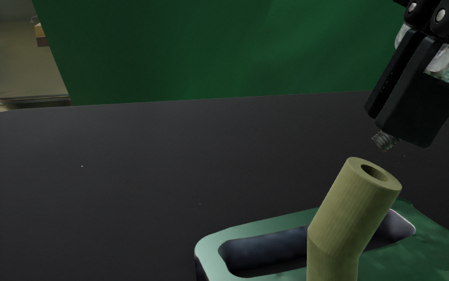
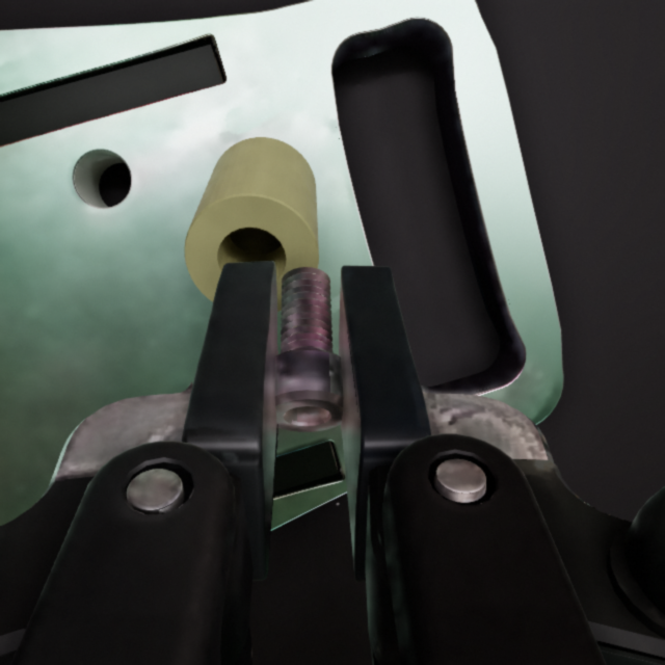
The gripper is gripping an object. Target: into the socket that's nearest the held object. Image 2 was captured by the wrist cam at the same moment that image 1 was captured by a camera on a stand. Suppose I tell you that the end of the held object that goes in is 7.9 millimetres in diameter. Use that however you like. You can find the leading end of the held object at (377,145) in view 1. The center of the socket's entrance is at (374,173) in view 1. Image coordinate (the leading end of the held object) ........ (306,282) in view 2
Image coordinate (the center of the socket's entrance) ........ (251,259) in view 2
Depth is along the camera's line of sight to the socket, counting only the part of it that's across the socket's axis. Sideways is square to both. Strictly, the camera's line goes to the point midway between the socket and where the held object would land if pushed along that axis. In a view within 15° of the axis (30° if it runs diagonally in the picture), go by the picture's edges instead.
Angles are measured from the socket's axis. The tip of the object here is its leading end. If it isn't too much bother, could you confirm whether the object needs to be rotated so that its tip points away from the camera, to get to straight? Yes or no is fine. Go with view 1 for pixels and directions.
Yes
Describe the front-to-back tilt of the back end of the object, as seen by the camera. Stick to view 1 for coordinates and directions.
Leaning away from the camera
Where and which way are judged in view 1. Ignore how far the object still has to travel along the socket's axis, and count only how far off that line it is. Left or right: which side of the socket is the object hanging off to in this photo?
left
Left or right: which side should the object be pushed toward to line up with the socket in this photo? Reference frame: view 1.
right
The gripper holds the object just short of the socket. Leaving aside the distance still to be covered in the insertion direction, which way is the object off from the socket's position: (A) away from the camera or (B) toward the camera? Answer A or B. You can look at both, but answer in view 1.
A
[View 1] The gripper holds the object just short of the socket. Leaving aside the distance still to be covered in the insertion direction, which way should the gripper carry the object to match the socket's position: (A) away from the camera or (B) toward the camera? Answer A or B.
B
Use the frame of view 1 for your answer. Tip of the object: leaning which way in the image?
Left
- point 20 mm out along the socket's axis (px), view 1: (401,128)
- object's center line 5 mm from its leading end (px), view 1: (387,137)
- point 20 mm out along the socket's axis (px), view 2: (241,320)
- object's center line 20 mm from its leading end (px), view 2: (307,393)
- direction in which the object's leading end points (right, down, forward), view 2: [-0.03, -0.85, 0.53]
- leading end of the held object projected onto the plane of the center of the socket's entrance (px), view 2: (306,260)
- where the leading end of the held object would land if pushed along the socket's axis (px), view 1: (367,162)
